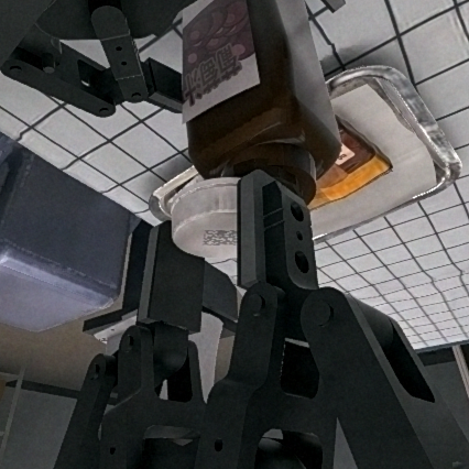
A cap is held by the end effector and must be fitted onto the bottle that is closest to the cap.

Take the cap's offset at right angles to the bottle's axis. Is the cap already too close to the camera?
Yes
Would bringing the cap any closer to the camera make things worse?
Yes
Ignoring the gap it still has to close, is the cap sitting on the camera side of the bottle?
Yes
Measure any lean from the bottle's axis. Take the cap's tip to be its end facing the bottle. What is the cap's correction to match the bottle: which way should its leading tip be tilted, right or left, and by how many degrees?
Right, 2 degrees
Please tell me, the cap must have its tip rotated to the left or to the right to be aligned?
To the right.
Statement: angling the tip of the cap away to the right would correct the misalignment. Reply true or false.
true
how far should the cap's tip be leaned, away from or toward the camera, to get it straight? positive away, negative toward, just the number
+6°
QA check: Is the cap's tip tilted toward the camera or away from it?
The tip is tilted 6° toward the camera.
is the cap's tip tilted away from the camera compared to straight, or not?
no
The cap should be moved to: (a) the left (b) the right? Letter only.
b
